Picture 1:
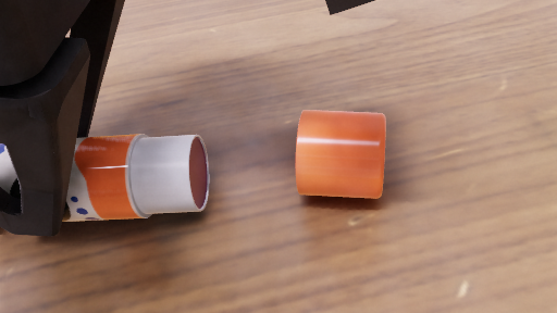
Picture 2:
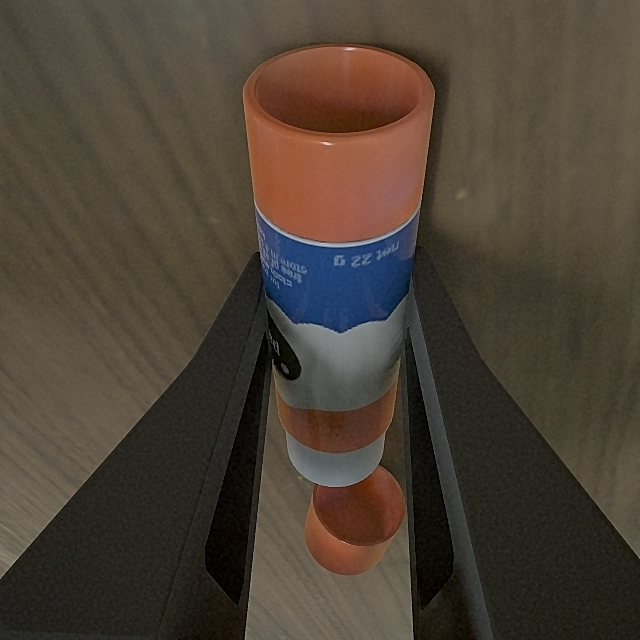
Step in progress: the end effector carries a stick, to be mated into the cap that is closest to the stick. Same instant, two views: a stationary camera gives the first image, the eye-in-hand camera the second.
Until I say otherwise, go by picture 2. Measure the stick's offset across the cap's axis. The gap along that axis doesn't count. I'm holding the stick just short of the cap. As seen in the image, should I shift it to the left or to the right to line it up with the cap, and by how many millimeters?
To the right, 11.1 mm
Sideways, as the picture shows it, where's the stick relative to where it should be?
Too far left
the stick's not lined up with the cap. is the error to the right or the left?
to the left
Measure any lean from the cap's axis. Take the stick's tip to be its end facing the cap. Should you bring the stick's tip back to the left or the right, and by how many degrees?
The left, 8.1°
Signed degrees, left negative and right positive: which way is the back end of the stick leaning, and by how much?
-8.1°
